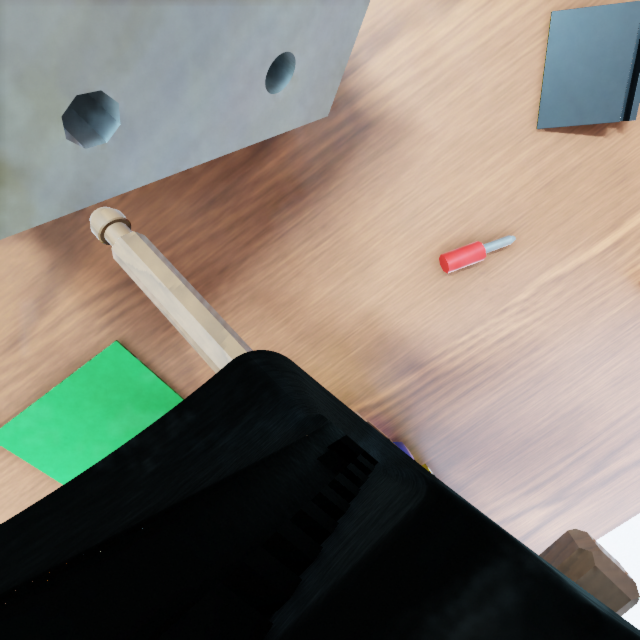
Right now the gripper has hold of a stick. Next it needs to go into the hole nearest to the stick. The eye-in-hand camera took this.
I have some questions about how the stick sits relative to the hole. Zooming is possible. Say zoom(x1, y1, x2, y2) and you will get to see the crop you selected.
zoom(0, 50, 270, 320)
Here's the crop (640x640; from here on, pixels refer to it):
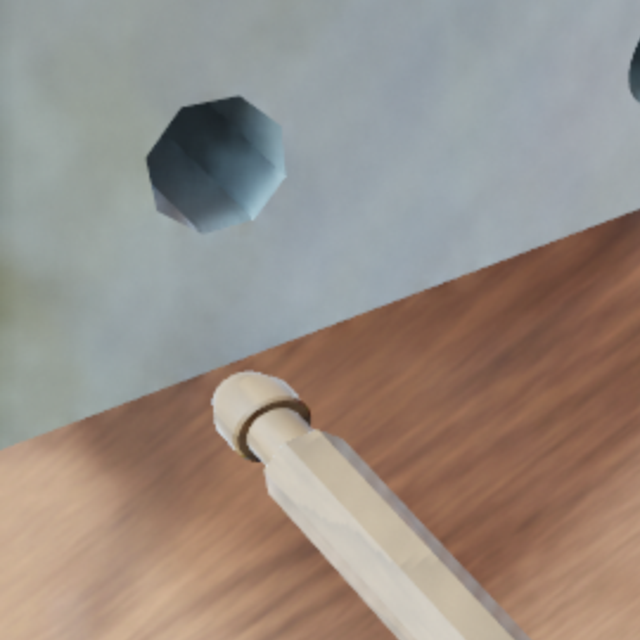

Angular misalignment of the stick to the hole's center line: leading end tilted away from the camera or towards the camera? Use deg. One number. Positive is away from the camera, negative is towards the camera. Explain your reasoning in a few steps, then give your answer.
If it were straight, the stick would be seen about 53° from end-on
It's seen about 47° from end-on
Its rear end leans 53 - 47 = 6° towards the camera, so its leading end points away from the camera
=> 6

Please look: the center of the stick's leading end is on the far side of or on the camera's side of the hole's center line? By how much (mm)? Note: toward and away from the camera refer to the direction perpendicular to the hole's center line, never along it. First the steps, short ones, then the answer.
Leading end at [240, 394], hole at [220, 167]
Gap along the axis ≈ 17.1 mm
Pushed straight in, it lands at [135, 286]
Its miss has a component of 36.8 px away from the camera
Scale that way ≈ 8.56 px/mm
Offset = 36.8 / 8.56 = 4.3 mm
=> far side, 4.3 mm

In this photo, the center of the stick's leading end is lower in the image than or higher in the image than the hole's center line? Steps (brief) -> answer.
Leading end at [240, 394], hole at [220, 167]
Gap along the axis ≈ 17.1 mm
Pushed straight in, it lands at [135, 286]
Its miss has a component of 144.5 px down in the image
Scale that way ≈ 9.98 px/mm
Offset = 144.5 / 9.98 = 14.5 mm
=> lower
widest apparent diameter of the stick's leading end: 73 px
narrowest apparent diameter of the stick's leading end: 53 px
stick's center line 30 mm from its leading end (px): [422, 593]
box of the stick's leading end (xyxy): [205, 364, 274, 423]
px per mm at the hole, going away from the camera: 8.8
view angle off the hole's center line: 45 degrees
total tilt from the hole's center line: 6 degrees
